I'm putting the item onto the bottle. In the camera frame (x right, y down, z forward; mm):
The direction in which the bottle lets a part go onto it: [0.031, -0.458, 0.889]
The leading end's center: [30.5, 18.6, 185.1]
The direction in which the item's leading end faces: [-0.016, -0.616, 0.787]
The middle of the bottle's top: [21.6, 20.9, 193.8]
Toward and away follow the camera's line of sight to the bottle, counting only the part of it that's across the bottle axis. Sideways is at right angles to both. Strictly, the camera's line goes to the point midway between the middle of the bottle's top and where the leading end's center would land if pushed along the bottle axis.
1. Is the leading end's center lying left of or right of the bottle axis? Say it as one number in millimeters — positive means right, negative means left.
10.1
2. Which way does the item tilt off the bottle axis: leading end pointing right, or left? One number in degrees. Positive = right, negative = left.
0
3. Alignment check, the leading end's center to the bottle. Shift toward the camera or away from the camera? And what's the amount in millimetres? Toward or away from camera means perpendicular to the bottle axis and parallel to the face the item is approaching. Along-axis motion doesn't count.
Away, 4.1 mm
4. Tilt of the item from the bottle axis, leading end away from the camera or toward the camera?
Toward
